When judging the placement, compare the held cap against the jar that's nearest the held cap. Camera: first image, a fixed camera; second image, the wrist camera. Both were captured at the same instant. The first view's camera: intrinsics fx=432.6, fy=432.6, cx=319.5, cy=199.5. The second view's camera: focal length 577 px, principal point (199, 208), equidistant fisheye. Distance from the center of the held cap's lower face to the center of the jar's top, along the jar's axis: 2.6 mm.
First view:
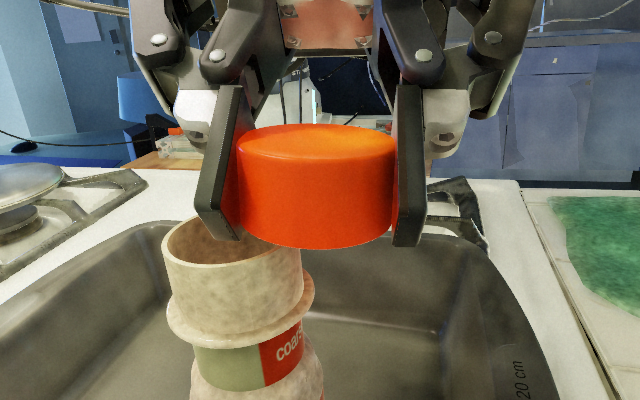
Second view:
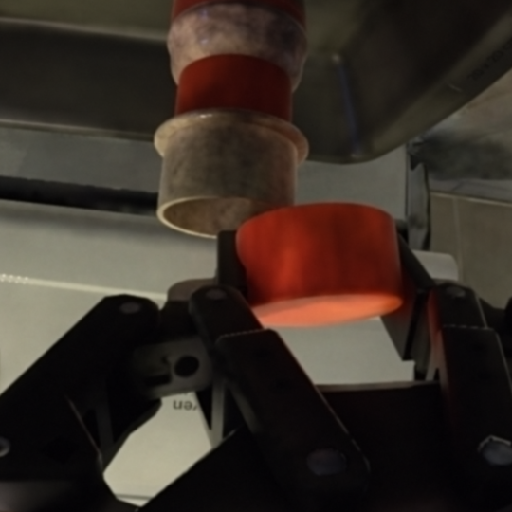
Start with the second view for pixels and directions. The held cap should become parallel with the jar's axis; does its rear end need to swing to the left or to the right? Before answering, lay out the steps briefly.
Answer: Leading end at (315, 231)
20 mm back along its center line: (321, 303)
If it were straight, that would be at (314, 303)
The difference has a component of 6.7 px to the right
At about 3.77 px/mm, that's 6.7 / 3.77 = 1.8 mm
Its rear end leans asin(1.8 / 20) = 5° that way, so its leading end points to the left
Answer: left

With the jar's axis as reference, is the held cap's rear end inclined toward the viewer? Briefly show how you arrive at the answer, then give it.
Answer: If it were straight, the held cap would be seen about 73° from end-on
It's seen about 72° from end-on
Its rear end leans 73 - 72 = 1° toward the viewer, so its leading end points away from the viewer
Answer: yes

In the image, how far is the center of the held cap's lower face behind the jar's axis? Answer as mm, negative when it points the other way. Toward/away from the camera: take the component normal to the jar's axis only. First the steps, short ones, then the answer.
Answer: The second view: leading end at (315, 231), jar at (226, 220)
The first view: leading end at (315, 215), jar at (230, 230)
Let g be the gap along the axis, d the offset away from the second view's camera, and s the offset to the right in the second view
s ≈ 24.8 mm
In the second view it looks 1.4 mm out along the axis: 0.95 g + 0.31 d - 0.03 s = 1.4
In the first view it looks 0.3 mm out along the axis: 0.9 g - 0.41 d - 0.11 s = 0.3
Solving: g = 2.7 mm, d = -1.4 mm
Answer: -1.4

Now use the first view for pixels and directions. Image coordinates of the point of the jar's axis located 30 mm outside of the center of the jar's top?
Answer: (214, 128)

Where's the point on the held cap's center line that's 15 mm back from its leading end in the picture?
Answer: (317, 164)

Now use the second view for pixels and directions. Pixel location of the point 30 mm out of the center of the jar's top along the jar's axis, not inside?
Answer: (219, 328)

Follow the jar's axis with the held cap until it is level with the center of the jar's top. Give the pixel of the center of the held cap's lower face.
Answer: (315, 222)

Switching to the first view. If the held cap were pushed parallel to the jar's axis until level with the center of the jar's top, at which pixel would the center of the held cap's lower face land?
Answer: (316, 223)

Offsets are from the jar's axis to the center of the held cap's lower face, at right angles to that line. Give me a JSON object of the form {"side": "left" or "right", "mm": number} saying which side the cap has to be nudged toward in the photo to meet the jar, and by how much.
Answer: {"side": "left", "mm": 24.8}
